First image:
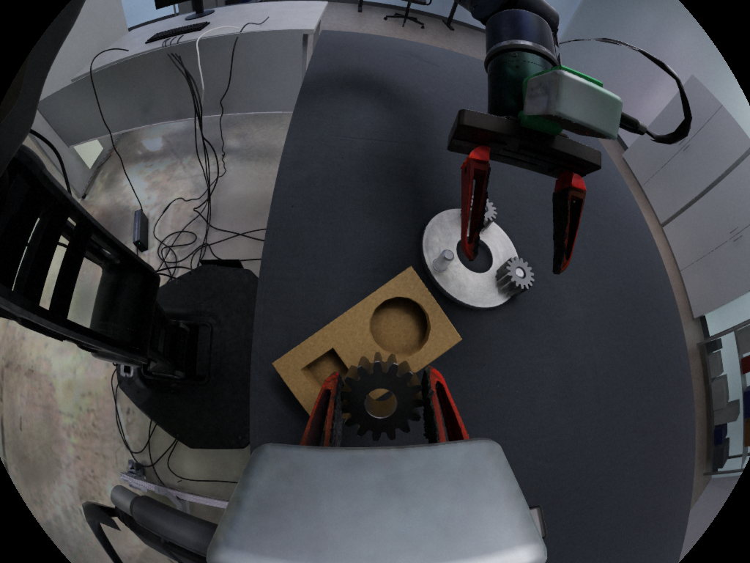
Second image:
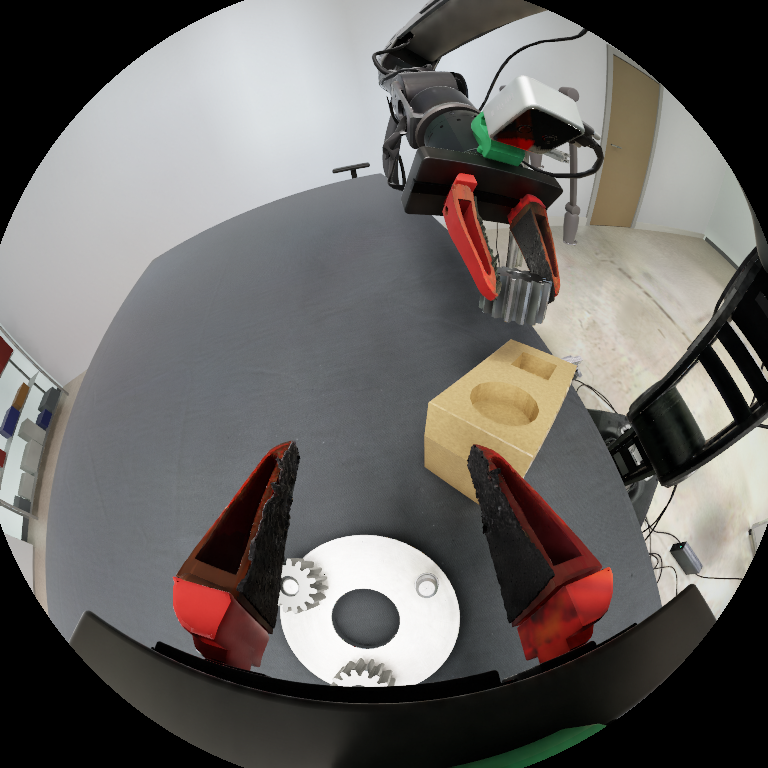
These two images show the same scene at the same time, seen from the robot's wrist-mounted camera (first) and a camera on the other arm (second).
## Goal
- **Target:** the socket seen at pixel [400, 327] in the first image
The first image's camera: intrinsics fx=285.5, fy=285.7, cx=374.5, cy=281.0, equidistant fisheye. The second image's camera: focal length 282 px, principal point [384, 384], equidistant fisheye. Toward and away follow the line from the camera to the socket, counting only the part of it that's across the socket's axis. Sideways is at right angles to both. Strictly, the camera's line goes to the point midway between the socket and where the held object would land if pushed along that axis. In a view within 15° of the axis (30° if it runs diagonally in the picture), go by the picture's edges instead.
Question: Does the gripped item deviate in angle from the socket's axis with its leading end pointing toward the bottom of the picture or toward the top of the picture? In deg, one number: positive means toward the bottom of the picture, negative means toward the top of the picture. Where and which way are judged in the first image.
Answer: +1
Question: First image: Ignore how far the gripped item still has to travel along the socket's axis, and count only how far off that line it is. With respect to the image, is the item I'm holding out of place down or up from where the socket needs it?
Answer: down
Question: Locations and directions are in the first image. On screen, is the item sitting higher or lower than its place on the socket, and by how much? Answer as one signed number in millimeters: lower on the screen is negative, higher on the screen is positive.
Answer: -30.1 mm
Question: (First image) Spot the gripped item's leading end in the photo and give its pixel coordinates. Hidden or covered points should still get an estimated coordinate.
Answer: [380, 388]
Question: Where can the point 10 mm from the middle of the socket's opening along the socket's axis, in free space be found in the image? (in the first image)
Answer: [400, 329]
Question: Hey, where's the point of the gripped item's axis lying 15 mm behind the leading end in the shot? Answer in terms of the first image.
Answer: [380, 396]
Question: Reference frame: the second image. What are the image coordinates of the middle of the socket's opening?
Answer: [505, 401]
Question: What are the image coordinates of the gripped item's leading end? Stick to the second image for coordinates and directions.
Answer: [511, 312]
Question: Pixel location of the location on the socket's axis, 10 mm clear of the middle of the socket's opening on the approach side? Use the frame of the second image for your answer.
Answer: [509, 387]
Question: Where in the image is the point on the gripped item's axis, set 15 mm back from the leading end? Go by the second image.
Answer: [515, 289]
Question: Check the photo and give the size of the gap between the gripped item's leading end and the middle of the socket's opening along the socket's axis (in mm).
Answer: 44.6 mm
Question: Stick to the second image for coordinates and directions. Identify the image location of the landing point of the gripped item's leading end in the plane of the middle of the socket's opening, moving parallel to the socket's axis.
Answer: [498, 373]
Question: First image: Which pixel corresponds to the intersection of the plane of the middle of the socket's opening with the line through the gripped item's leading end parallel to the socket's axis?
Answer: [381, 369]
